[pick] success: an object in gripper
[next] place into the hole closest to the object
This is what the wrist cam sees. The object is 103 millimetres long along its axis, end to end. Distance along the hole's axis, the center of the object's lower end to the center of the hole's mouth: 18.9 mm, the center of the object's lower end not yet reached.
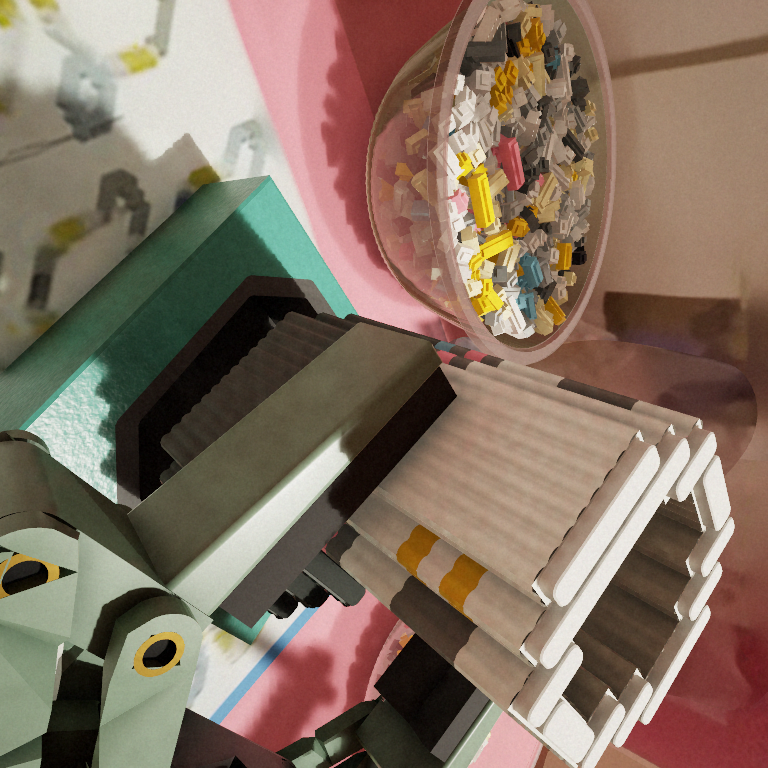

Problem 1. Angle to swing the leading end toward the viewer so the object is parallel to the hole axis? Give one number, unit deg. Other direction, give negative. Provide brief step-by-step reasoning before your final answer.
If it were straight, the object would be seen about 43° from end-on
It's seen about 35° from end-on
Its rear end leans 43 - 35 = 8° toward the viewer, so its leading end points away from the viewer
Answer: 8

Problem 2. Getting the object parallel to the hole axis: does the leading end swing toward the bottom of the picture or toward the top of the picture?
down

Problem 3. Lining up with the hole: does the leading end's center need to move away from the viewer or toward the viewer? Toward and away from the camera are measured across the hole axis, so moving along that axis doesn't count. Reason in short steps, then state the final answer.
Leading end at (296, 443), hole at (263, 423)
Gap along the axis ≈ 18.9 mm
Pushed straight in, it lands at (258, 429)
Its miss has a component of 2.3 px toward the viewer
Scale that way ≈ 2.46 px/mm
Offset = 2.3 / 2.46 = 0.9 mm
Answer: away
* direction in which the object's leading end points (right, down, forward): [-0.60, -0.24, 0.76]
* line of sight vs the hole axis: 39°
